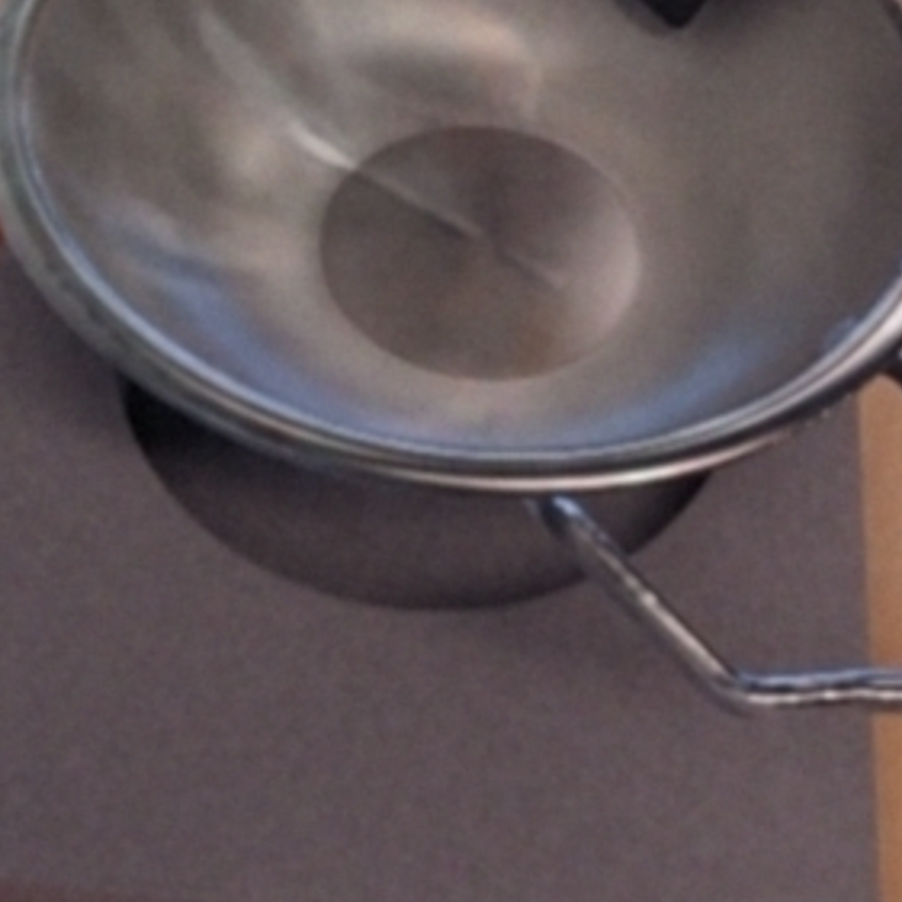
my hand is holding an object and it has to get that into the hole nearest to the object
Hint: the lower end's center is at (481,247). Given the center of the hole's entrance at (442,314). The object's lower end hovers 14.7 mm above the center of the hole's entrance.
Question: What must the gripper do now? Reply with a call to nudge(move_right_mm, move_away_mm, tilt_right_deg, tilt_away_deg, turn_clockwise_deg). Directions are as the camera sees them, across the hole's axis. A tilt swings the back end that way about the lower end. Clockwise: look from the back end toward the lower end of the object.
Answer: nudge(-3.9, -0.1, 0, -1, 0)
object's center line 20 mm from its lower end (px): (495,129)
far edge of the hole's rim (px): (467,91)
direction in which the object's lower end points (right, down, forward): [-0.15, 0.58, 0.80]
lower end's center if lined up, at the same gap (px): (448,243)
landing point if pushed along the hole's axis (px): (473,316)
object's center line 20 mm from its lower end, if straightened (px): (496,132)
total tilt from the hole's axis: 1°
